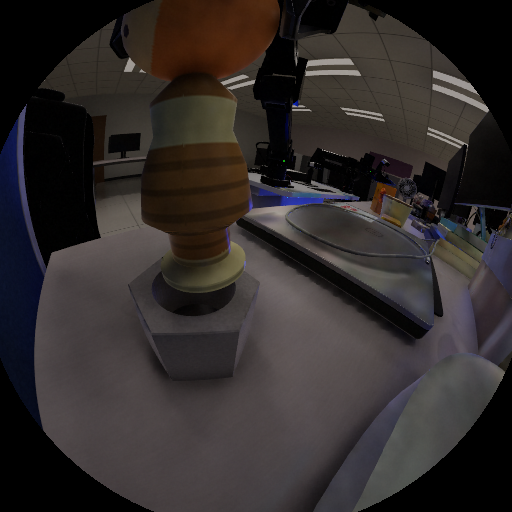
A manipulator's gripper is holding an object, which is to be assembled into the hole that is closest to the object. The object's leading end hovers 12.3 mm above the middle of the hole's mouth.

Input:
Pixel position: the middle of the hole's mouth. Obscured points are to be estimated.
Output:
x=193, y=283
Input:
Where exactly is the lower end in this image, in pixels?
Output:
x=203, y=263
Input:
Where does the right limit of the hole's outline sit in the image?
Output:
x=235, y=282
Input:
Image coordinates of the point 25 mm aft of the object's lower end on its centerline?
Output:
x=195, y=193
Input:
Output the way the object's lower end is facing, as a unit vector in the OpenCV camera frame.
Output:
[-0.03, 0.84, 0.54]
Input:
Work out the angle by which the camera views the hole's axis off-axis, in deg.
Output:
51
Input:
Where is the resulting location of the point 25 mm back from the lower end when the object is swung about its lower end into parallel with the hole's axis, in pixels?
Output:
x=206, y=193
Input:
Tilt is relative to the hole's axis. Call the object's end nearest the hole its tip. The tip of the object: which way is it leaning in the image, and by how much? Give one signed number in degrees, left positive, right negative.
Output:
-7°
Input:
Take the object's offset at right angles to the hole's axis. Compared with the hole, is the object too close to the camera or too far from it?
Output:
Too close
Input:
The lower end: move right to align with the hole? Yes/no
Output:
no
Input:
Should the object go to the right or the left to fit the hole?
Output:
It should go to the left.
